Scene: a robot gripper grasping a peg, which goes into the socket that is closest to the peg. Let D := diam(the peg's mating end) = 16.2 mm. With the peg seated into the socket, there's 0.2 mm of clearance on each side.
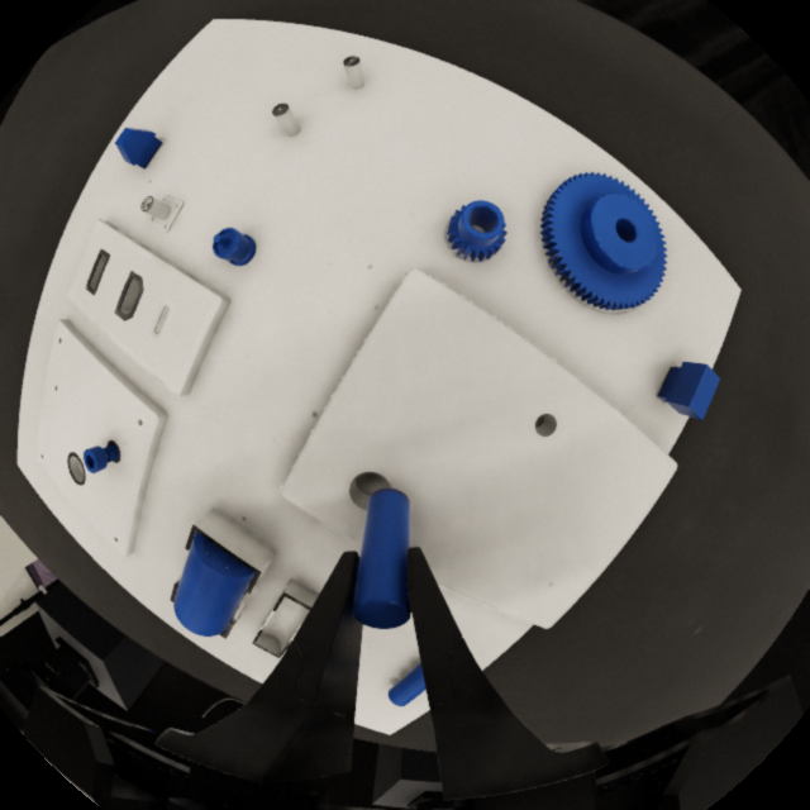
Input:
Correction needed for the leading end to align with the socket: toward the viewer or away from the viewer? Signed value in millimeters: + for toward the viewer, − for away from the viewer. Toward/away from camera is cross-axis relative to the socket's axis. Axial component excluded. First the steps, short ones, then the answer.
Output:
Leading end at (389, 503), socket at (370, 492)
Gap along the axis ≈ 4.6 mm
Pushed straight in, it lands at (390, 498)
Its miss has a component of 1.7 px away from the viewer
Scale that way ≈ 2.28 px/mm
Offset = 1.7 / 2.28 = 0.7 mm
So: 0.7
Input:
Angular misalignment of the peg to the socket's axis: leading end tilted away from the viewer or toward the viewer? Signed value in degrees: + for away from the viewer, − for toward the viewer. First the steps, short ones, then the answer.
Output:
Leading end at (389, 503)
30 mm back along its center line: (384, 563)
If it were straight, that would be at (381, 545)
The difference has a component of 18.9 px away from the viewer
At about 2.61 px/mm, that's 18.9 / 2.61 = 7.2 mm
Its tail end leans asin(7.2 / 30) = 14° that way, so its leading end points toward the viewer
So: -14
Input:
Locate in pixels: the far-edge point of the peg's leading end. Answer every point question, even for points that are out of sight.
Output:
(384, 518)
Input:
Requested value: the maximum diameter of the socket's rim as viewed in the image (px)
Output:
43
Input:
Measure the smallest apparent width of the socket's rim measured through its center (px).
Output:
38
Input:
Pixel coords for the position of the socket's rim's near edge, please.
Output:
(375, 472)
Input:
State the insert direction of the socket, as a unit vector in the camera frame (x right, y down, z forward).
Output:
[0.04, -0.16, 0.99]
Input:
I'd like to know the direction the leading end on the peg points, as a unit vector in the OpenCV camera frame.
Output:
[0.01, -0.40, 0.91]
